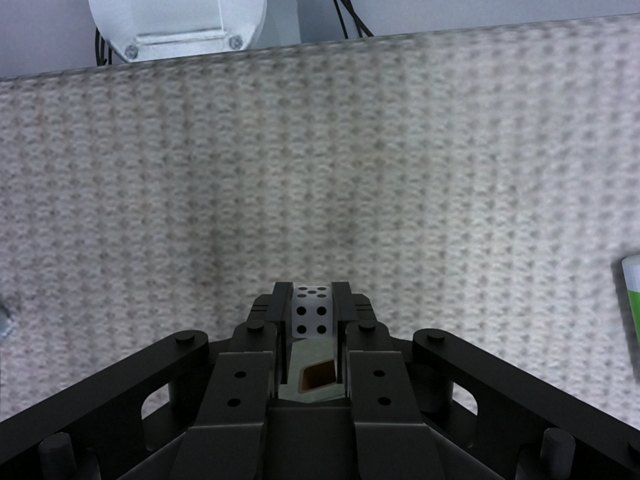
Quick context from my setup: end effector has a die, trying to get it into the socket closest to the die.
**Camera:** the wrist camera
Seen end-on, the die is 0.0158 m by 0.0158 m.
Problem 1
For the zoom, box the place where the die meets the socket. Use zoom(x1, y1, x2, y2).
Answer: zoom(260, 270, 430, 440)
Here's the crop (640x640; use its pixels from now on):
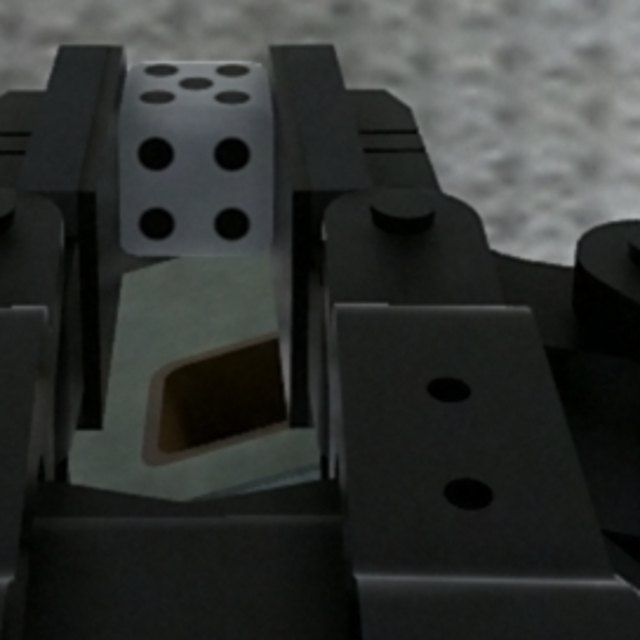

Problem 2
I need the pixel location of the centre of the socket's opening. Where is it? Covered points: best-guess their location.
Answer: (244, 387)

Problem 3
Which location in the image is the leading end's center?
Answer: (196, 226)

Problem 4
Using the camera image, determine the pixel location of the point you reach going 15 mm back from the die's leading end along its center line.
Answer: (196, 91)

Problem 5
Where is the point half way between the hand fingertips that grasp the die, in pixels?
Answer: (197, 159)

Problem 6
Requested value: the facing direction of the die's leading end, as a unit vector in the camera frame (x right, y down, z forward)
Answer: [0.00, 0.97, 0.24]

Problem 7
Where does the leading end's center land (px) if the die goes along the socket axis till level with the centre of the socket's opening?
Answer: (261, 420)

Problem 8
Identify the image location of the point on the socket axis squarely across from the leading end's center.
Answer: (182, 202)

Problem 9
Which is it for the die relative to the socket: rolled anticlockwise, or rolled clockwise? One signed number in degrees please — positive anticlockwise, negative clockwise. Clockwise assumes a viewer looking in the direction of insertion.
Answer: -1

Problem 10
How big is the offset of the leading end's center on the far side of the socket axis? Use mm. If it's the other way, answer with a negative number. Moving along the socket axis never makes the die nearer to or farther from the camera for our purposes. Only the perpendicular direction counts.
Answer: -8.4

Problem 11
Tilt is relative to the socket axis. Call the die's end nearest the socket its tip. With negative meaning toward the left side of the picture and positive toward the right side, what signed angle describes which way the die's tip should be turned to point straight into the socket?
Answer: +17°

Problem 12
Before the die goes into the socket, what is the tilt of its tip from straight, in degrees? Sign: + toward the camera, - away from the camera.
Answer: -8°

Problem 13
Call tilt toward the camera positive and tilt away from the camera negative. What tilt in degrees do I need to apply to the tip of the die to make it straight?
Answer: +8°

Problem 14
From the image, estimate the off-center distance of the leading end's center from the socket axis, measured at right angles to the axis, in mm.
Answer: 8.5 mm
